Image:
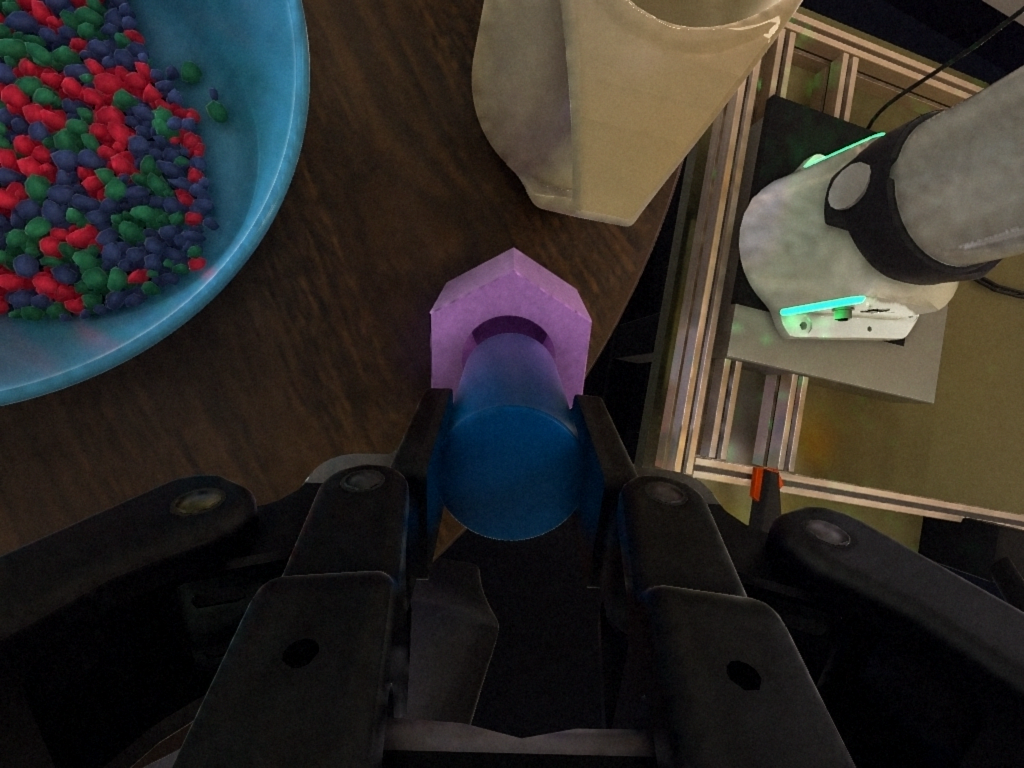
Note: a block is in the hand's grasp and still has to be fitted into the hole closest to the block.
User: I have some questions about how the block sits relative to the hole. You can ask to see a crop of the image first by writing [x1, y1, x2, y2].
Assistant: [330, 190, 690, 550]
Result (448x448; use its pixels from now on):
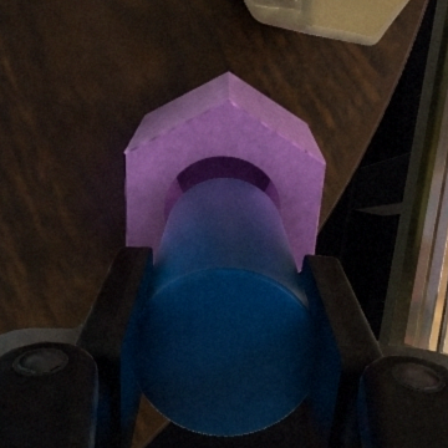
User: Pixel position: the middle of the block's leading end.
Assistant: (224, 234)
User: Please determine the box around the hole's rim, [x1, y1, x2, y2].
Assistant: [163, 156, 281, 264]
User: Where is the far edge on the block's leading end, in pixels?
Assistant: (223, 288)
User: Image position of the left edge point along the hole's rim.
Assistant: (163, 211)
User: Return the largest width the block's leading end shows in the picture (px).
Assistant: 117
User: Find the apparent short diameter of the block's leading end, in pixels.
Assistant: 110
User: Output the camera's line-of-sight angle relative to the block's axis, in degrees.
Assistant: 18
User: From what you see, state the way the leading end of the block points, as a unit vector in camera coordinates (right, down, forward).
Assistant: [-0.01, -0.33, 0.94]
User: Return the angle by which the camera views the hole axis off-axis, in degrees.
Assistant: 23
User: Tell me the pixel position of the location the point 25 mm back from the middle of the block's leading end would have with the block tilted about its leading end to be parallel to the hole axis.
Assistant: (223, 284)
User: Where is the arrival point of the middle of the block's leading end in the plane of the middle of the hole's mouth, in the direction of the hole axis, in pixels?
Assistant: (224, 226)
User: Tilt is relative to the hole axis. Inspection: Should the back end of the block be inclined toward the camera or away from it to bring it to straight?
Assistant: The back end should be inclined 6° away from the camera.
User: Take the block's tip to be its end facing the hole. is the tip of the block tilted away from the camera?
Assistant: yes
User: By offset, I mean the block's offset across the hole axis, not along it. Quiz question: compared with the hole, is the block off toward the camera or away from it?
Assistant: Away from it
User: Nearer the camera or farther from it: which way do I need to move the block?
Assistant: Nearer the camera.
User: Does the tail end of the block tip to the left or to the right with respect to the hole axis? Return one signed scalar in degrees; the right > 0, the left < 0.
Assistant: 0
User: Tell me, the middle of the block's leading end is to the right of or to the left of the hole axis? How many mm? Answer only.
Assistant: 0.6 mm right
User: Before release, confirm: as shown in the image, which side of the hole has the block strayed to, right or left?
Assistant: Right
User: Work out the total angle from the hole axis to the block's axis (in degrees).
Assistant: 6
